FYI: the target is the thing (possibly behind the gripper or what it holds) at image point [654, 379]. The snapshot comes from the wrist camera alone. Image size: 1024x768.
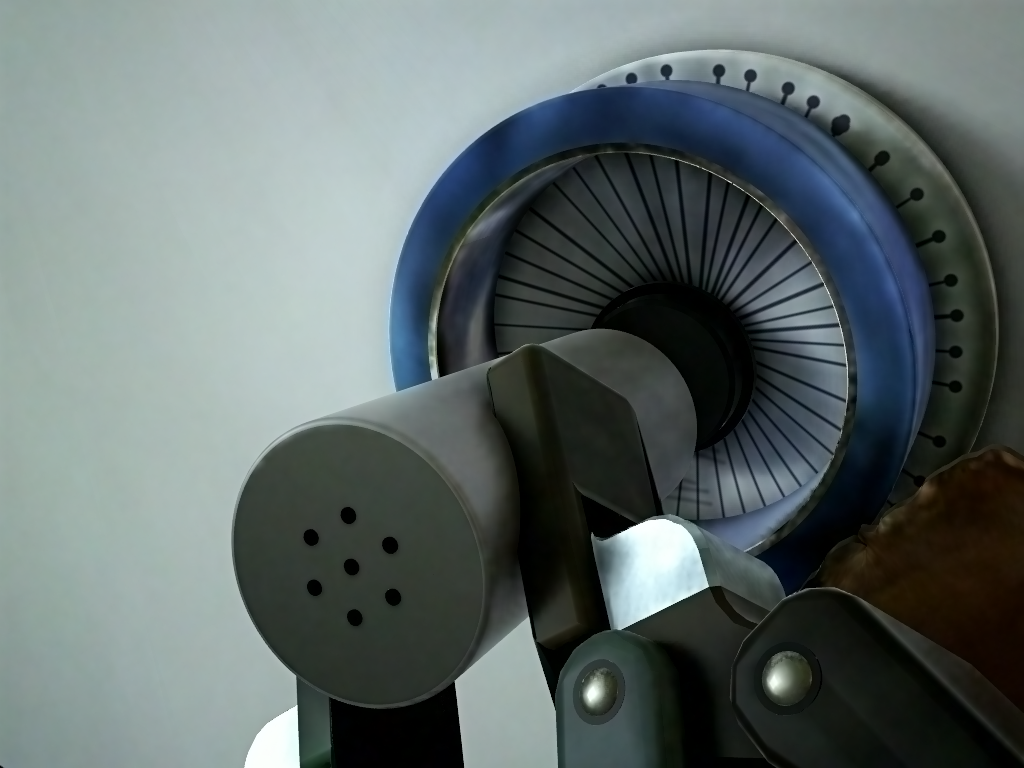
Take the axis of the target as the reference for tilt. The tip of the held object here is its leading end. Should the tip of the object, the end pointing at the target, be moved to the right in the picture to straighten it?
Yes

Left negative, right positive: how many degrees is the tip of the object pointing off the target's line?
-2°

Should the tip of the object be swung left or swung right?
It should be swung right.

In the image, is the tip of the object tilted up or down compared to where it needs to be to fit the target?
down
